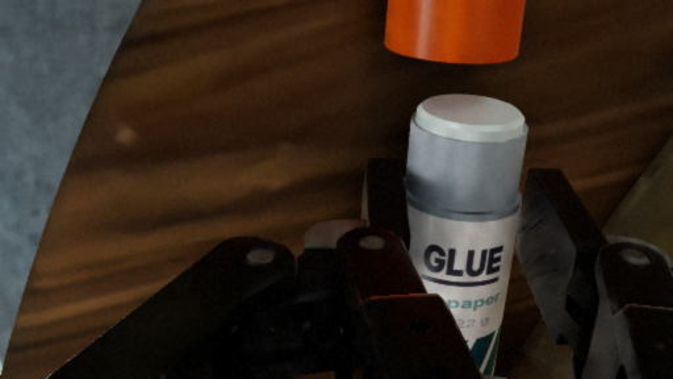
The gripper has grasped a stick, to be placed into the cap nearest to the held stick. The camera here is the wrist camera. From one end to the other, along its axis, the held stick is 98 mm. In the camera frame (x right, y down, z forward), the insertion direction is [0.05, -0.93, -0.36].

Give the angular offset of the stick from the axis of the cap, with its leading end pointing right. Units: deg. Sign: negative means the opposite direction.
0
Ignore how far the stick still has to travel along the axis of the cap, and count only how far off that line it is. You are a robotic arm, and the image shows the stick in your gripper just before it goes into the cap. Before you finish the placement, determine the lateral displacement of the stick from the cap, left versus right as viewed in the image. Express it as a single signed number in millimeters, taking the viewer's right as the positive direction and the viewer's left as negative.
+5.5 mm
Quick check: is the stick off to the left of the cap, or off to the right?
It's off to the right.
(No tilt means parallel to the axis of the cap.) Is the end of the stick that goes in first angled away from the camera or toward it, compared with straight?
toward
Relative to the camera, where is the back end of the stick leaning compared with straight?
Away from the camera
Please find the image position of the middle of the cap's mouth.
(450, 49)
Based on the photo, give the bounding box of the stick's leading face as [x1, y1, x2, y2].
[417, 92, 525, 126]
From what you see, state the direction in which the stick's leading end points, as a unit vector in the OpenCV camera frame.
[0.05, -0.91, -0.41]
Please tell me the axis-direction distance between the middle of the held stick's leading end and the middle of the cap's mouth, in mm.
11.6 mm
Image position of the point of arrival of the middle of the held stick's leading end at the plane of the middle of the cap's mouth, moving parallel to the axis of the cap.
(477, 52)
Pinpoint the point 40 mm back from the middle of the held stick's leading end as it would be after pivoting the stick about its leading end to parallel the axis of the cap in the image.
(450, 278)
